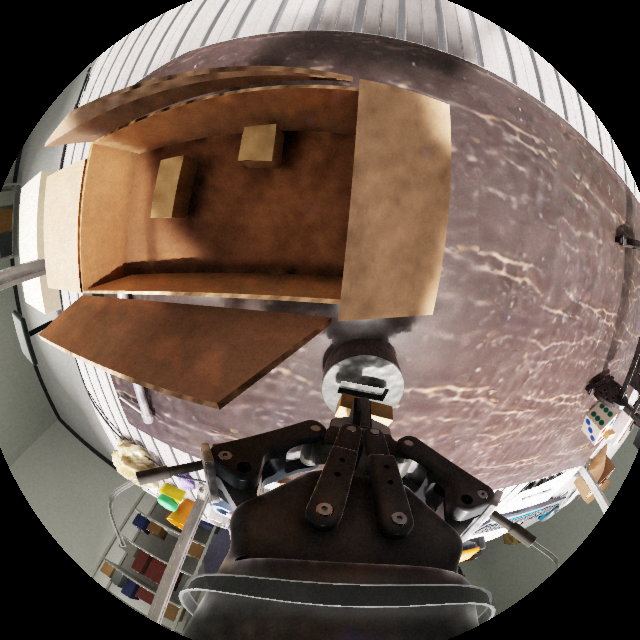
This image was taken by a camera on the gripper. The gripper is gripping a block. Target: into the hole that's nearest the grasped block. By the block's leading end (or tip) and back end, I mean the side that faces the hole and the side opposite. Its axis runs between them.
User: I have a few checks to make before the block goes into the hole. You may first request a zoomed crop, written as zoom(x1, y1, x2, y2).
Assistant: zoom(310, 360, 420, 470)
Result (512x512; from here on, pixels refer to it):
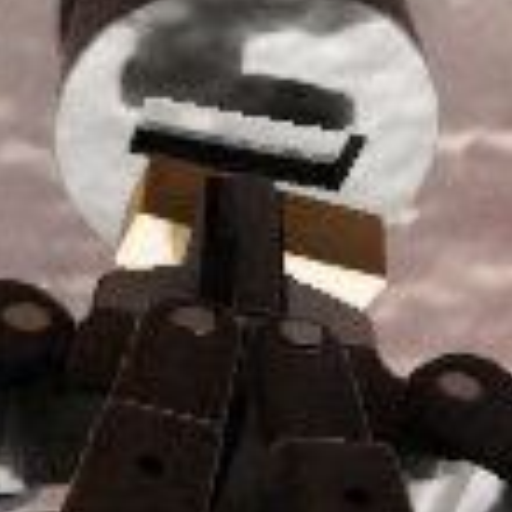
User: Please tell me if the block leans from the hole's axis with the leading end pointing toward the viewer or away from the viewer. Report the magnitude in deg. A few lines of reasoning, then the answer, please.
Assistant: If it were straight, the block would be seen about 40° from end-on
It's seen about 44° from end-on
Its back end leans 44 - 40 = 4° away from the viewer, so its leading end points toward the viewer
Answer: toward, 4°
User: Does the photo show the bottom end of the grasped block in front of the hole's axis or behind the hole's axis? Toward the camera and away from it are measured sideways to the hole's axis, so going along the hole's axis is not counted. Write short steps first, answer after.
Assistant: Leading end at [256, 209], hole at [247, 145]
Gap along the axis ≈ 23.1 mm
Pushed straight in, it lands at [249, 129]
Its miss has a component of 15.8 px toward the viewer
Scale that way ≈ 4.26 px/mm
Offset = 15.8 / 4.26 = 3.7 mm
Answer: in front
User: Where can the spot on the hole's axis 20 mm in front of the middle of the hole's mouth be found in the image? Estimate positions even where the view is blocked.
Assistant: [252, 214]
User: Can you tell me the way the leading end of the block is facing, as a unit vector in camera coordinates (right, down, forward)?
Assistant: [0.21, -0.41, 0.89]
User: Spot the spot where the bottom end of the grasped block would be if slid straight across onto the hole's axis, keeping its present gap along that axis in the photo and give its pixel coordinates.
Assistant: [253, 226]
